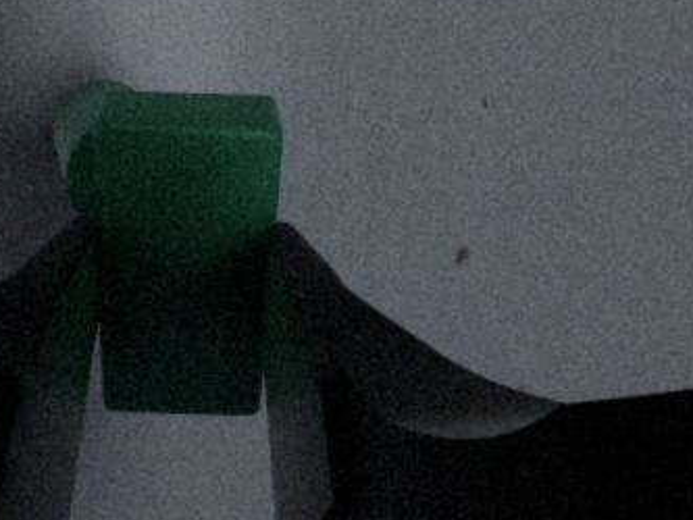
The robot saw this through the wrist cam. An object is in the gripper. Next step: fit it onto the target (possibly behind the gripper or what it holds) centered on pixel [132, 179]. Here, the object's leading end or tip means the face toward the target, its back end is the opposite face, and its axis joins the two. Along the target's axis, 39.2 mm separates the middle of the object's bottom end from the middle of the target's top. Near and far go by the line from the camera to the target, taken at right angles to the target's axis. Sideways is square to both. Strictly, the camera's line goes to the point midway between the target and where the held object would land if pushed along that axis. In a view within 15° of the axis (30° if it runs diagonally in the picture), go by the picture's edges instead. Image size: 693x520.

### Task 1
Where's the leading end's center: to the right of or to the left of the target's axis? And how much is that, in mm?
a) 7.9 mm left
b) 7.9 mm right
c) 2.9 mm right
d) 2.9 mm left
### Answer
c
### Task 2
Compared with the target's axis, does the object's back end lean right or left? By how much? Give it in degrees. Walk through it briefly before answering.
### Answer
Leading end at (186, 240)
10 mm back along its center line: (184, 269)
If it were straight, that would be at (198, 259)
The difference has a component of 17.1 px left
At about 5.64 px/mm, that's 17.1 / 5.64 = 3.0 mm
Its back end leans asin(3.0 / 10) = 17° that way, so its leading end points right
Answer: Left, 17°
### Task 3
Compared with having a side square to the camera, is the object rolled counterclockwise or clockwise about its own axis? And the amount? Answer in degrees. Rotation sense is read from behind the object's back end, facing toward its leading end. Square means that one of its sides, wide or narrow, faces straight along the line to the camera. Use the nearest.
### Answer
Counterclockwise, 1°
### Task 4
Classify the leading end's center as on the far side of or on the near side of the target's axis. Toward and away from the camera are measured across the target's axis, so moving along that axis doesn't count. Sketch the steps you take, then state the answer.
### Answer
Leading end at (186, 240), target at (132, 179)
Gap along the axis ≈ 39.2 mm
Pushed straight on, it lands at (151, 186)
Its miss has a component of 15.8 px to the far side
Scale that way ≈ 4.09 px/mm
Offset = 15.8 / 4.09 = 3.9 mm
Answer: Far side
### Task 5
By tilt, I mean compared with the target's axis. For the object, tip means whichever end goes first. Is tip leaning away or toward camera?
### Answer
toward
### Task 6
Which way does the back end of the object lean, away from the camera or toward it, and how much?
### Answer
Away from the camera, 4 degrees.
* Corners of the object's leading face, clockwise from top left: (103, 87), (276, 92), (256, 365), (110, 361)
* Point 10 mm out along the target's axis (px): (138, 190)
